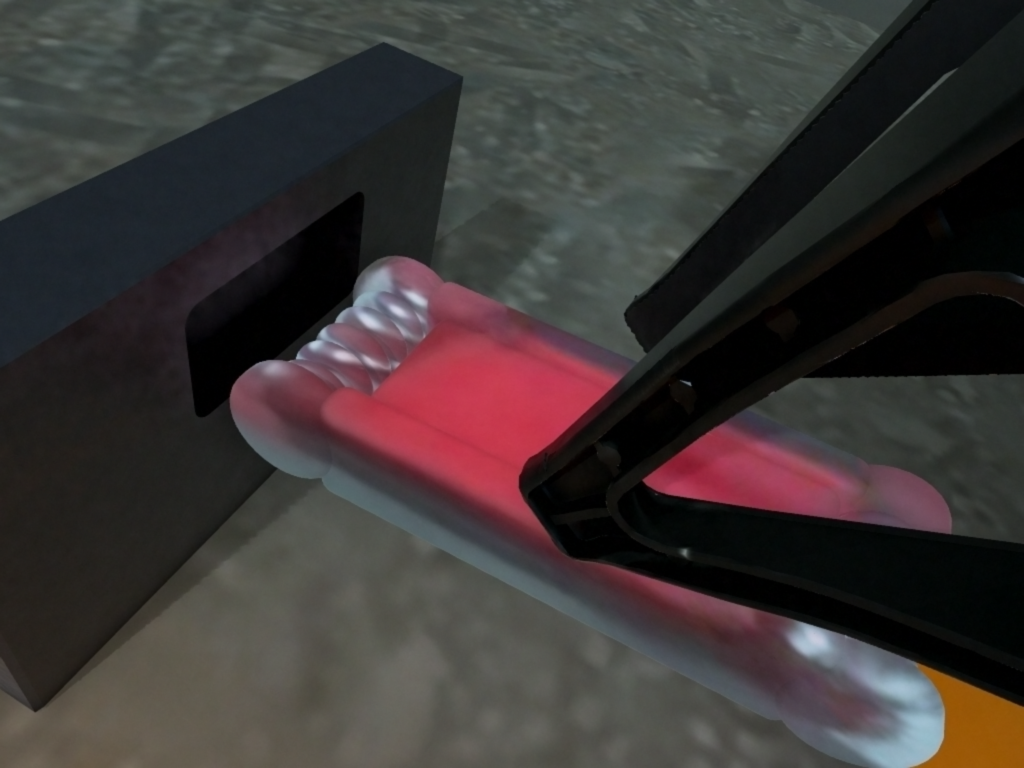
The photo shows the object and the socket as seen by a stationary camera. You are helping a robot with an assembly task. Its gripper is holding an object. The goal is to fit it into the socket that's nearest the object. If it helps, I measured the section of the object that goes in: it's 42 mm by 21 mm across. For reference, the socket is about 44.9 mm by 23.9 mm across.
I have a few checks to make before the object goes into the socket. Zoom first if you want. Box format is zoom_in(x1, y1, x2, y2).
zoom_in(50, 0, 640, 590)
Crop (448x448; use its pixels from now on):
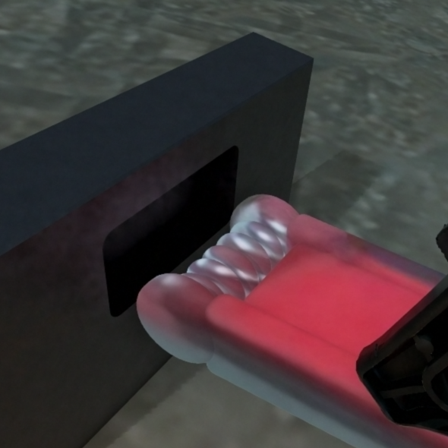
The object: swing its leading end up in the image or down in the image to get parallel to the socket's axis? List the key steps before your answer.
Leading end at x=192, y=255
30 mm back along its center line: x=304, y=308
If it were straight, that would be at x=303, y=313
The difference has a component of 5.2 px up in the image
At about 4.45 px/mm, that's 5.2 / 4.45 = 1.2 mm
Its rear end leans asin(1.2 / 30) = 2° that way, so its leading end points down in the image
Answer: up
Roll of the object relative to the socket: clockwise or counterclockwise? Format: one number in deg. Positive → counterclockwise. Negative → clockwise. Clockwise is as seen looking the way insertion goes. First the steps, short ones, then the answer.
Across its leading end, its midline runs from x=131, y=309 to x=242, y=212
Matched to the socket, that would run from x=131, y=307 to x=242, y=213
So it's rolled about 1° counterclockwise
Answer: +1
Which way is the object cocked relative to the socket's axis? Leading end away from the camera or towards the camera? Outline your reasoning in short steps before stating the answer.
Leading end at x=192, y=255
30 mm back along its center line: x=304, y=308
If it were straight, that would be at x=303, y=313
The difference has a component of 1.5 px towards the camera
At about 0.99 px/mm, that's 1.5 / 0.99 = 1.5 mm
Its rear end leans asin(1.5 / 30) = 3° that way, so its leading end points away from the camera
Answer: away
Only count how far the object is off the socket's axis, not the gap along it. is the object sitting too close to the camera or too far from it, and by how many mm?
too far from the camera, 7.1 mm
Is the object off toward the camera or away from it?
away
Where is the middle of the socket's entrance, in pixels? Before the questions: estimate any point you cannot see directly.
x=179, y=226
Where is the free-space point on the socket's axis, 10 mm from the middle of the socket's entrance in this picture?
x=216, y=246
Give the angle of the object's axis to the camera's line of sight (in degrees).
62°
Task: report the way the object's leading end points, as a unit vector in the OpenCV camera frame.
[-0.89, -0.40, 0.21]
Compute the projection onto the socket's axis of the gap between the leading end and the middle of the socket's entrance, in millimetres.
2.8 mm
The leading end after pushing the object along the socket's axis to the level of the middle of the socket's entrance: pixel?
x=183, y=250
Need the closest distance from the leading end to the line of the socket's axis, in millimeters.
8.4 mm
